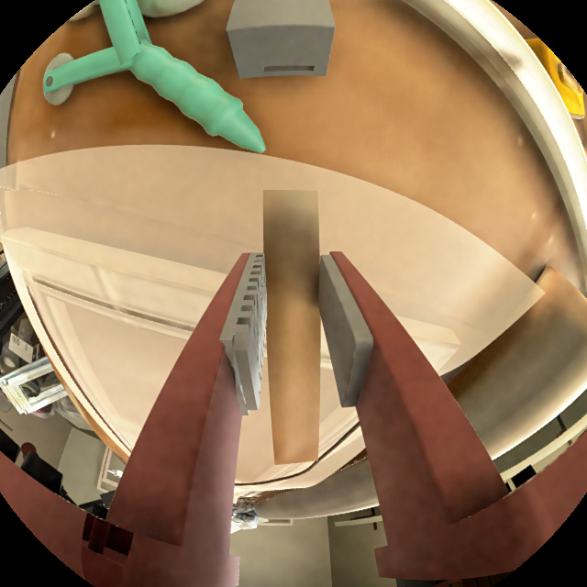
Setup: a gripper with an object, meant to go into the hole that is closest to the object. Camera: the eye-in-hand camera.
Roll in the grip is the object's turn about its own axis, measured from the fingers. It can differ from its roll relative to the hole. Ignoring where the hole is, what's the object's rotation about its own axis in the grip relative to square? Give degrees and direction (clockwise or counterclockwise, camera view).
5° clockwise

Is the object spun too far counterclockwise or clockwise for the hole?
Clockwise

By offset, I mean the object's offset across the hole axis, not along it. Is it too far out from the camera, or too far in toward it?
Too far out from the camera, 3.4 mm.

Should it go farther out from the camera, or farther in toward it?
Farther in toward the camera, 3.4 mm.

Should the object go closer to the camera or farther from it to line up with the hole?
Closer
